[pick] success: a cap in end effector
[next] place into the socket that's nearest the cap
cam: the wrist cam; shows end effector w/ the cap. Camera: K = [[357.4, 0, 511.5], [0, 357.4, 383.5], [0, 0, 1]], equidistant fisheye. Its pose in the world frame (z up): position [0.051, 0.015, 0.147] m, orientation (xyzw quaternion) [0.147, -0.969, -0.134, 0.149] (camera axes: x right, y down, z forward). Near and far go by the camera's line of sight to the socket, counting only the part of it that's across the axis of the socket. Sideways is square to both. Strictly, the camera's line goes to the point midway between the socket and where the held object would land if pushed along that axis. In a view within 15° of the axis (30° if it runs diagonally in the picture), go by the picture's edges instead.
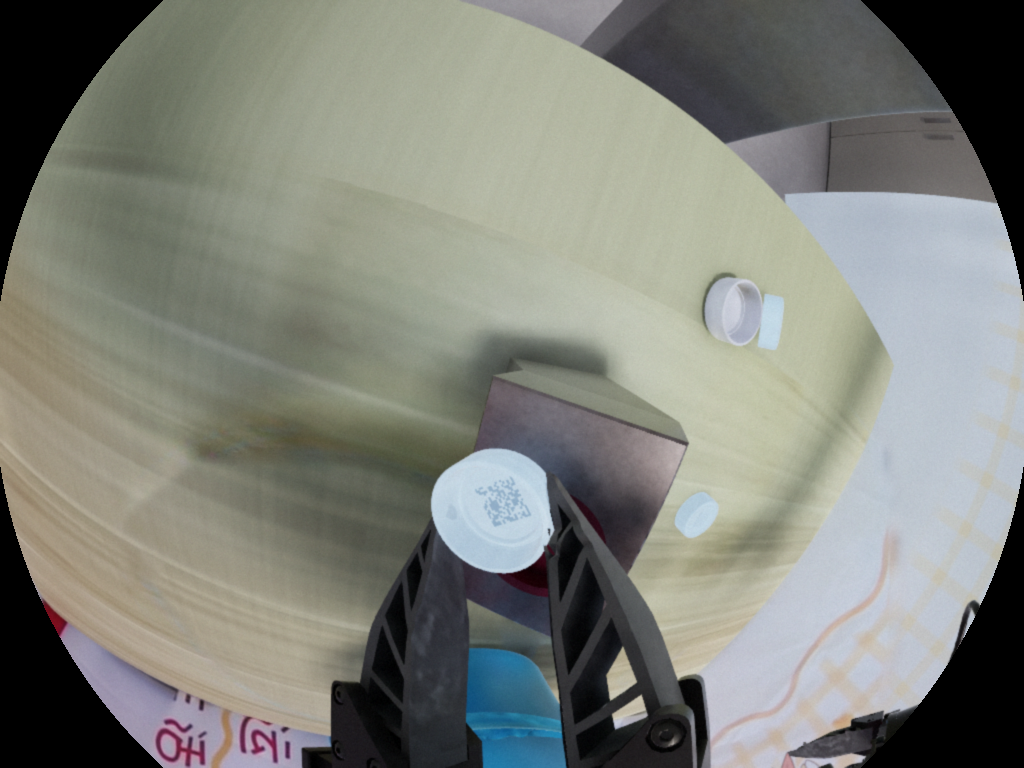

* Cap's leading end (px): (504, 501)
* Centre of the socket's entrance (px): (539, 545)
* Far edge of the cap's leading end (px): (479, 537)
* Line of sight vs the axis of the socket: 35°
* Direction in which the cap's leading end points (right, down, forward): [0.35, -0.11, 0.93]
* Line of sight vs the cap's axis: 33°
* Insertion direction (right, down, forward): [0.36, -0.09, 0.93]
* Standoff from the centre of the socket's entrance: 0.0136 m
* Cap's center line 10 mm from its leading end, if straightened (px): (489, 516)
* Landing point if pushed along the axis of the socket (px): (520, 484)

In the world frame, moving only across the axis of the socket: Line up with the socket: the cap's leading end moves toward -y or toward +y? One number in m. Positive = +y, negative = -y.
0.0175

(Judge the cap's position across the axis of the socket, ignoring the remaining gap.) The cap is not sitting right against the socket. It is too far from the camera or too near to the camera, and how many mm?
Too near to the camera, by 14.7 mm.

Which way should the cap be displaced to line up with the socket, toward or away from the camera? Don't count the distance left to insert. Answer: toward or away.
away

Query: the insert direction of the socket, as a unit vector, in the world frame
[-0.61, 0.00, -0.79]

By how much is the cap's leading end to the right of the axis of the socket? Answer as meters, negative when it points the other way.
-0.0167

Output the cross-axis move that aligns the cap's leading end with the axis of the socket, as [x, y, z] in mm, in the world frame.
[-10.9, 17.5, 8.3]
